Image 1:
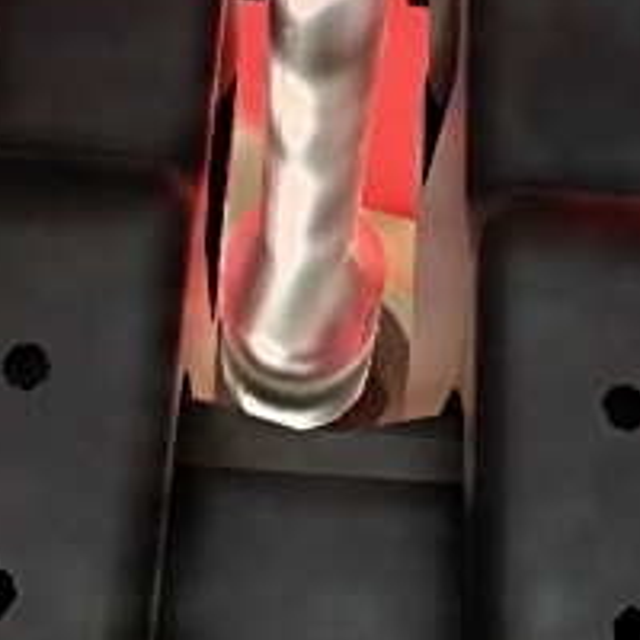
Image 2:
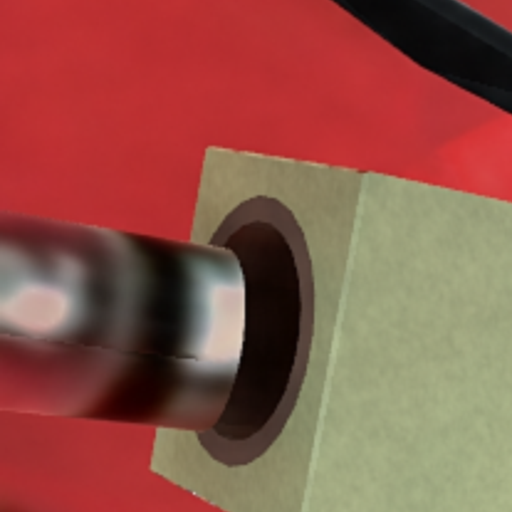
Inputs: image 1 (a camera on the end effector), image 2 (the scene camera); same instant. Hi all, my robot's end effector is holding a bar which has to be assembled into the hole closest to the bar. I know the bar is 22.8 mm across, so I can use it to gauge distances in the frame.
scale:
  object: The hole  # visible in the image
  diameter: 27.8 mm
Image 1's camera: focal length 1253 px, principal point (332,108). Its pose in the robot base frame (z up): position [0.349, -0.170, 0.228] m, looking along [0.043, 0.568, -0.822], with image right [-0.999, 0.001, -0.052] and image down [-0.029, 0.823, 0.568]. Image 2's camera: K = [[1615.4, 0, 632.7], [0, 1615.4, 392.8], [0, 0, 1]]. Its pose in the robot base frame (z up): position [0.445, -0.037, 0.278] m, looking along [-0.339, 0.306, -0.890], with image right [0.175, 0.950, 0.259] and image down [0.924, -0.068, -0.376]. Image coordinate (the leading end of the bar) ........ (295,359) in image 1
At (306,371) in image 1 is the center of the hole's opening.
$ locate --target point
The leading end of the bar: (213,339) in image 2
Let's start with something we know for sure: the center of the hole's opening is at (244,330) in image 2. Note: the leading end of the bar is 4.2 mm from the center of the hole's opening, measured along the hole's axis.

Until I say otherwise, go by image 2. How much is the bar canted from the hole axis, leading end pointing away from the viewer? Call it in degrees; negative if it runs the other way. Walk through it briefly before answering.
If it were straight, the bar would be seen about 64° from end-on
It's seen about 73° from end-on
Its rear end leans 73 - 64 = 9° away from the viewer, so its leading end points toward the viewer
Answer: -9

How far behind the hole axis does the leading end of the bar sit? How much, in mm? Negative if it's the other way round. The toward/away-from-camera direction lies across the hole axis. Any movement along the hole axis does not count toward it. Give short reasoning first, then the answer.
Image 2: leading end at (213,339), hole at (244,330)
Image 1: leading end at (295,359), hole at (306,371)
Let g be the gap along the axis, d the offset away from image 2's camera, and s the offset downward in image 2
s ≈ 1.6 mm
In image 2 it looks 3.6 mm out along the axis: 0.89 g + 0.46 d = 3.6
In image 1 it looks -1.5 mm across the axis (right is positive): 0.6 d - 0.8 s = -1.5
Solving: g = 4.2 mm, d = -0.4 mm
Answer: -0.4

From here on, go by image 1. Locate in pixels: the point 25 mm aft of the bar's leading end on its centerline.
(303,279)

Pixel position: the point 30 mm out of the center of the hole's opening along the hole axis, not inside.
(298,302)

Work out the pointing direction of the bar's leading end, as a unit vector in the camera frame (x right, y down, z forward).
[-0.06, 0.61, 0.79]

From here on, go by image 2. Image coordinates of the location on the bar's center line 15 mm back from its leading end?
(89,322)

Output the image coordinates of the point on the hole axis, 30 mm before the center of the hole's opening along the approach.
(5,298)

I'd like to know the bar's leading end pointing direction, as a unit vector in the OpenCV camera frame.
[0.84, 0.12, 0.53]

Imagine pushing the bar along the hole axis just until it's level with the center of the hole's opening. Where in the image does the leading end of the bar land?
(243,343)

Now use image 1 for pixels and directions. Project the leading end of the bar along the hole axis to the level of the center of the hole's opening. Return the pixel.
(297,368)

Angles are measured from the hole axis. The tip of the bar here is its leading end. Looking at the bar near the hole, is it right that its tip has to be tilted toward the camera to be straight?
No

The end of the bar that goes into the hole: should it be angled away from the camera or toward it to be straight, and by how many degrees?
Away from the camera, 7°

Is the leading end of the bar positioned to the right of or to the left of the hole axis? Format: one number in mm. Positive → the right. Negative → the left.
-1.5

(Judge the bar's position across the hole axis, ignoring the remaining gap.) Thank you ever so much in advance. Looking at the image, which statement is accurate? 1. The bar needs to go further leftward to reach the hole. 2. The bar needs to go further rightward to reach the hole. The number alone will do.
2
